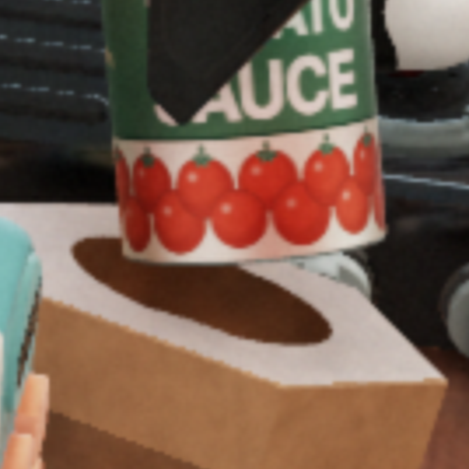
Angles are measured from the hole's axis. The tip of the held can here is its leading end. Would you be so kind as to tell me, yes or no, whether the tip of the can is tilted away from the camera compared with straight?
No
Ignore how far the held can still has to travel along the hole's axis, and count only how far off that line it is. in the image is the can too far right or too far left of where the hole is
too far right
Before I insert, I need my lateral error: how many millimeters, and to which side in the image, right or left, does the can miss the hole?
8.9 mm, right
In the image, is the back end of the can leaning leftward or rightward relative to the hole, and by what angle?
Leftward, 23°
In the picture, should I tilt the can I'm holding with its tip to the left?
Yes
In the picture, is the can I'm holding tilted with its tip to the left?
No
